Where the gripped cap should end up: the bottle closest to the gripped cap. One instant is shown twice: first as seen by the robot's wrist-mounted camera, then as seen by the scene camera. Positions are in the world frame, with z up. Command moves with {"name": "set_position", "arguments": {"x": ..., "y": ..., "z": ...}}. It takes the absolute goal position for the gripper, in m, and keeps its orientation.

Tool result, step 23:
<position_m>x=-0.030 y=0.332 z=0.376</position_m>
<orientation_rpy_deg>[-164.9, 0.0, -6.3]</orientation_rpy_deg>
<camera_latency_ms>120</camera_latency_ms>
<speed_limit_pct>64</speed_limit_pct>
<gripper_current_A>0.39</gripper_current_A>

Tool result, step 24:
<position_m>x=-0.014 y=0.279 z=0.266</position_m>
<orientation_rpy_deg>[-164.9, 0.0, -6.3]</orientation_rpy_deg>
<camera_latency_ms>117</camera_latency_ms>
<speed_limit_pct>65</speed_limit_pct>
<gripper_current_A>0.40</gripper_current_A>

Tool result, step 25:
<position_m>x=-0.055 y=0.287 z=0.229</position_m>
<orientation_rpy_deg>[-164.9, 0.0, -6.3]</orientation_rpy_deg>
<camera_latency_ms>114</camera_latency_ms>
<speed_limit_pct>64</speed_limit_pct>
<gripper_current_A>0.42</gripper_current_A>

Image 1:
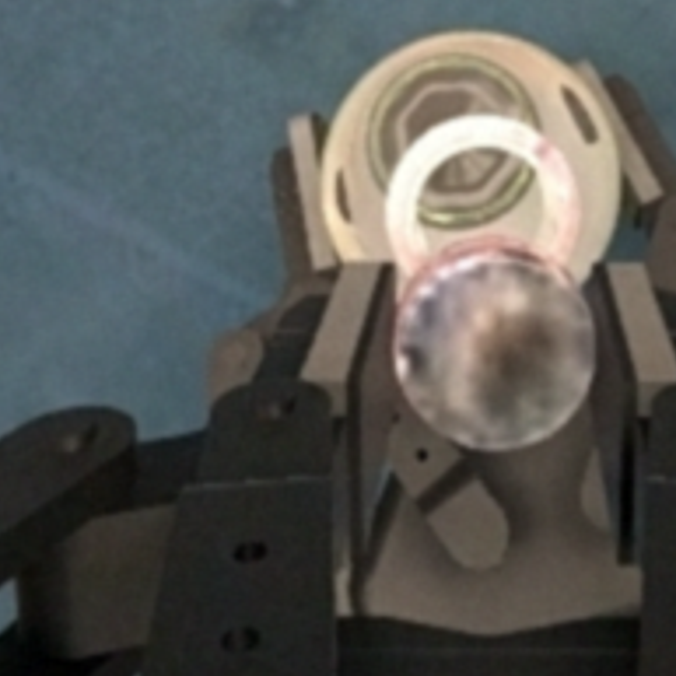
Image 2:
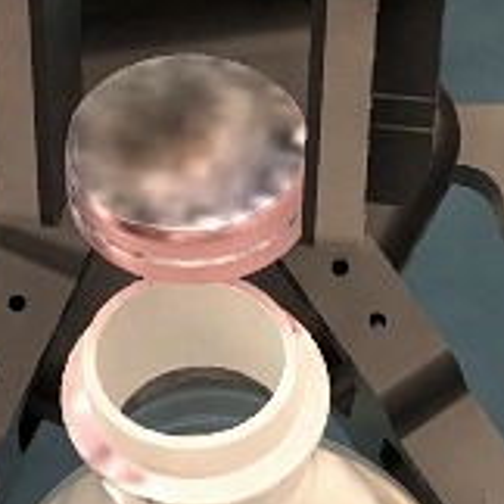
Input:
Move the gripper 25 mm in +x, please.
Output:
{"name": "set_position", "arguments": {"x": -0.030, "y": 0.287, "z": 0.229}}
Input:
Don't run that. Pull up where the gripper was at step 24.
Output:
x=-0.014 y=0.279 z=0.266
